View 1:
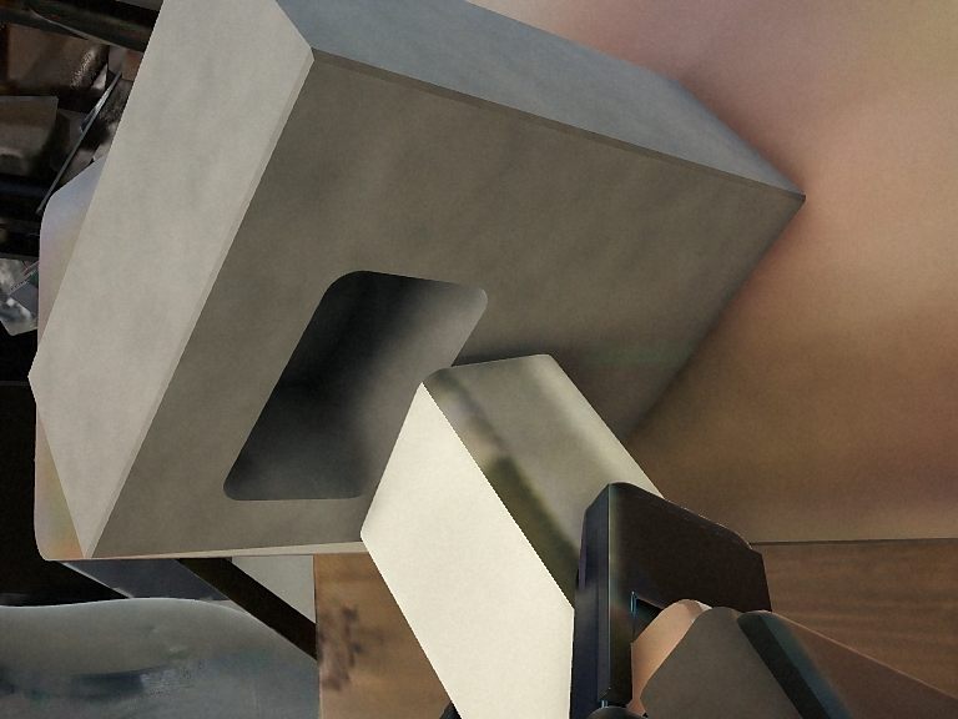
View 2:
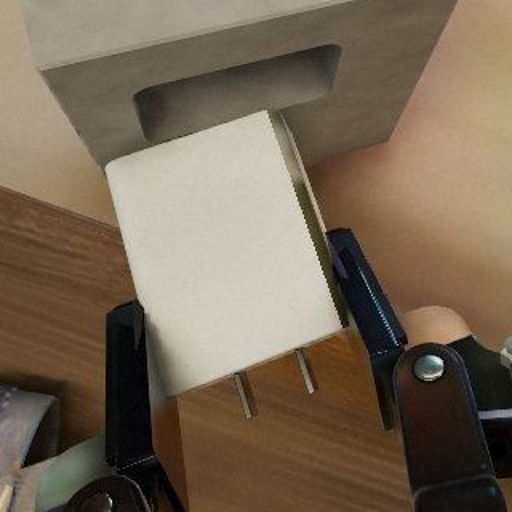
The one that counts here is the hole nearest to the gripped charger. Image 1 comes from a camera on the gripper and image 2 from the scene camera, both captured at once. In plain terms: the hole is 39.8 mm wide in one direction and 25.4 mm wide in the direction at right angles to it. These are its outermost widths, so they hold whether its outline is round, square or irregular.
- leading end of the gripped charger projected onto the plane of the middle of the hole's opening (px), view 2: [203, 146]

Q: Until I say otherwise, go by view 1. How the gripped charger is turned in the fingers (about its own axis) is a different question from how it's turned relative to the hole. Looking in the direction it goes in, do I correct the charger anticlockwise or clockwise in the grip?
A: clockwise

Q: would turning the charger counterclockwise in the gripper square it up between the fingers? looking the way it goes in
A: no
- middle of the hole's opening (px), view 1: [355, 396]
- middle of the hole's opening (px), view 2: [242, 93]
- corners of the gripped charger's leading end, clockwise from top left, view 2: [97, 164], [275, 102], [292, 133], [139, 188]

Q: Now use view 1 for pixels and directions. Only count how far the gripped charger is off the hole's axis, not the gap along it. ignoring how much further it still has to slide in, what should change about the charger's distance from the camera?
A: make it closer

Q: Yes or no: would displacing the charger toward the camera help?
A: Yes
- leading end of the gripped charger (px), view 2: [203, 147]
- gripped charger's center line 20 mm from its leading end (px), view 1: [519, 551]
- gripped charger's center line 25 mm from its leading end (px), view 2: [235, 253]

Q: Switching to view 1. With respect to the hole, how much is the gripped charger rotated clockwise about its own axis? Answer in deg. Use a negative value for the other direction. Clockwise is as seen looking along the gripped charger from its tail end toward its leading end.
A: -12

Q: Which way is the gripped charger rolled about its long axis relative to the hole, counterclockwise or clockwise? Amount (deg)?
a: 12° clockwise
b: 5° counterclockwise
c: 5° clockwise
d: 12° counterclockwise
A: d

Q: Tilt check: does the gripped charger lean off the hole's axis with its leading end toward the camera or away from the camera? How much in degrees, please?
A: 1° toward

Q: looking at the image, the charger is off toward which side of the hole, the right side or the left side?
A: the right side
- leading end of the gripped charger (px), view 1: [452, 449]
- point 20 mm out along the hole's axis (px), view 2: [273, 185]

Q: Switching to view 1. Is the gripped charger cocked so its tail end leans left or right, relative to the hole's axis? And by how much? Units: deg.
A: 1° right

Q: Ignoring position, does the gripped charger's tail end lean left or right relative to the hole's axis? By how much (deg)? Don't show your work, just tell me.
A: 1° right
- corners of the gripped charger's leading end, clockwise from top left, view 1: [419, 365], [557, 346], [479, 515], [353, 545]
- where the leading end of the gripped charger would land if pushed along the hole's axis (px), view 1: [451, 447]
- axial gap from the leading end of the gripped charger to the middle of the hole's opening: 0.3 mm

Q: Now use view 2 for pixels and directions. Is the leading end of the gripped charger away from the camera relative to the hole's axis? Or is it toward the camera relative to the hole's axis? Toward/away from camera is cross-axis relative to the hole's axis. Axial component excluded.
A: away

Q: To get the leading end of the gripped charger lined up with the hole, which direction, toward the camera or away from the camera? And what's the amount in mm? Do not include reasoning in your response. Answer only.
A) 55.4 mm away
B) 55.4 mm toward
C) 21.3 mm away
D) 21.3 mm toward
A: D

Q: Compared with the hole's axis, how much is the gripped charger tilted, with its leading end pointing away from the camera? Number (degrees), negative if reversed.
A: -1

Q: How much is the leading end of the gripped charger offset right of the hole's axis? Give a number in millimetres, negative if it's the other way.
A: -10.9

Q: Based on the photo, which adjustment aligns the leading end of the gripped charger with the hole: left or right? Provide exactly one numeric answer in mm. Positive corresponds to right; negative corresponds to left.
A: 10.9
